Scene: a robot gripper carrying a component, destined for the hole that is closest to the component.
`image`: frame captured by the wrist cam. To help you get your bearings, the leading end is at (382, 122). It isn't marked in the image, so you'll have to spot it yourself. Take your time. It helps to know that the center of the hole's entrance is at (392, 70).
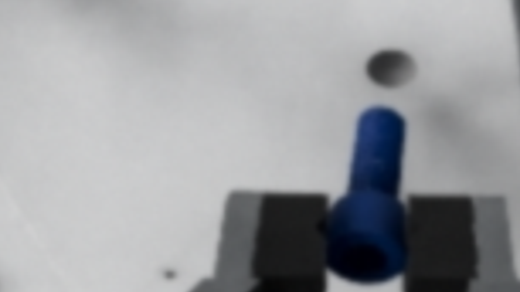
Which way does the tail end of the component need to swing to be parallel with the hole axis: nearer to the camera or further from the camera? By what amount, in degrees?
Further, 1°

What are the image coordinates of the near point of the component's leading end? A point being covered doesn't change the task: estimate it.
(383, 105)

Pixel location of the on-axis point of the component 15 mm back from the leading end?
(373, 190)

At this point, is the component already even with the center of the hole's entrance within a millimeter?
No

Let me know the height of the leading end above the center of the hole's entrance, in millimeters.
11 mm

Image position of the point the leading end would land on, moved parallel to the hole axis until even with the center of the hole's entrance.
(387, 76)

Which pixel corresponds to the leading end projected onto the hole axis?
(387, 116)

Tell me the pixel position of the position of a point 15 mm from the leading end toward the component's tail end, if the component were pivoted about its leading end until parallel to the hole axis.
(374, 191)
